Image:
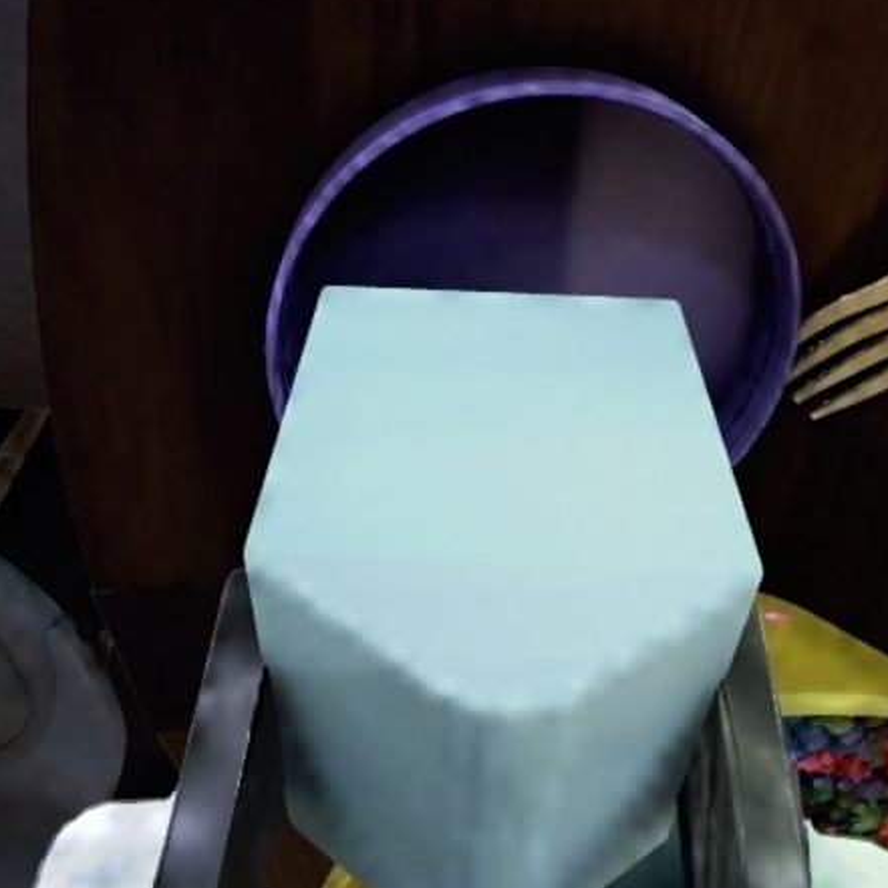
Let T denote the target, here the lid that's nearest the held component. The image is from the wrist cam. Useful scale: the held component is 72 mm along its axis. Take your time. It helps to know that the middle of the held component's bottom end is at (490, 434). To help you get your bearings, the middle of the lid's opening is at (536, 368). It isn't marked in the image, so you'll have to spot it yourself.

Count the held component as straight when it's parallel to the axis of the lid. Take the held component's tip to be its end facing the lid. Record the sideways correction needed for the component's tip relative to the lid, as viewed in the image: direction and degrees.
Left, 6.9°
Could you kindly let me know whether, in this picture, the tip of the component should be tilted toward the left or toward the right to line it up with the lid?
The tip should be tilted toward the left.
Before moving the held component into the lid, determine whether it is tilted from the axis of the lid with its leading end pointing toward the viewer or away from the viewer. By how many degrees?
Toward, 1.9 deg
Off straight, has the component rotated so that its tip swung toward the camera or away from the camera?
Toward the camera
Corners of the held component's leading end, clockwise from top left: (321, 279), (679, 297), (624, 556), (340, 542)
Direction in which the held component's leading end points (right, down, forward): [0.02, -0.66, 0.75]
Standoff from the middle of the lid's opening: 19 mm
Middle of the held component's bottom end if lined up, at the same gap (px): (553, 427)
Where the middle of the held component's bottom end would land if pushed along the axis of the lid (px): (479, 374)
